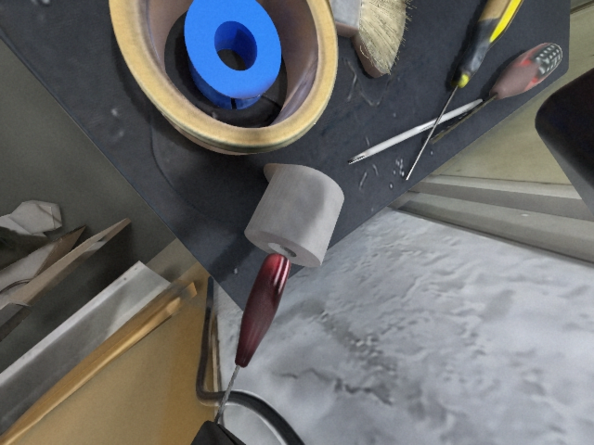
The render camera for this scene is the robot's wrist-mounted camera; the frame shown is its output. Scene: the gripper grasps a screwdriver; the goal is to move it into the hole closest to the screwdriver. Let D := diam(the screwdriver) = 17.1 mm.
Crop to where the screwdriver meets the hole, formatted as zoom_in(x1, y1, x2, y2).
zoom_in(190, 180, 370, 360)
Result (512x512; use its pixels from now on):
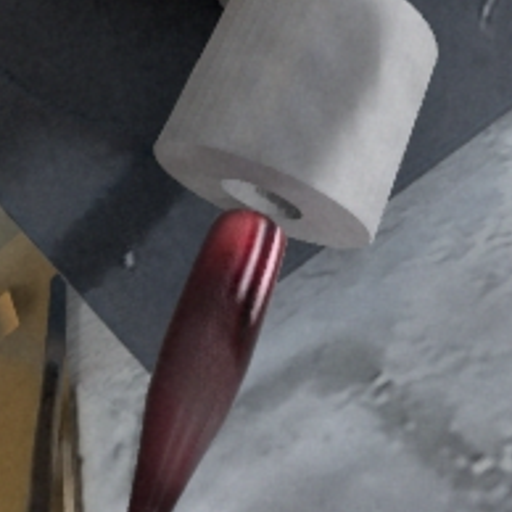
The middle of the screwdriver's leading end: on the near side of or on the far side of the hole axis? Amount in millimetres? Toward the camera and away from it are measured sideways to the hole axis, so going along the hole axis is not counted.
Hard to tell from this view: somewhere between 3.0 mm to the near side and 7.0 mm to the far side. I'd look again from closer, or from another side.
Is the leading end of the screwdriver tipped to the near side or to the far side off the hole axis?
far side
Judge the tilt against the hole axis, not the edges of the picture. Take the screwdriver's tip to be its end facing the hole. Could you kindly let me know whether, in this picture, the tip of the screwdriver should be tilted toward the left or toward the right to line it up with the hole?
The tip should be tilted toward the right.
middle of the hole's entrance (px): (261, 200)
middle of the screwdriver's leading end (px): (253, 223)
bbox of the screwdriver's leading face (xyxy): [222, 203, 284, 243]
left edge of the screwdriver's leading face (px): (222, 211)
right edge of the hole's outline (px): (302, 217)
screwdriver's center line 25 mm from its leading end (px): (213, 330)
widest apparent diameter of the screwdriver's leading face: 65 px
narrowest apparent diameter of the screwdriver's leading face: 35 px
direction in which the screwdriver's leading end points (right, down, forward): [0.25, -0.70, 0.67]
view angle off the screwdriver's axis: 58°
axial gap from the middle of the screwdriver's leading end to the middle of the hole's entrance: 4.7 mm
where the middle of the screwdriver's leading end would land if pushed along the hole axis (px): (261, 203)
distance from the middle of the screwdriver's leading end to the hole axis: 2.9 mm
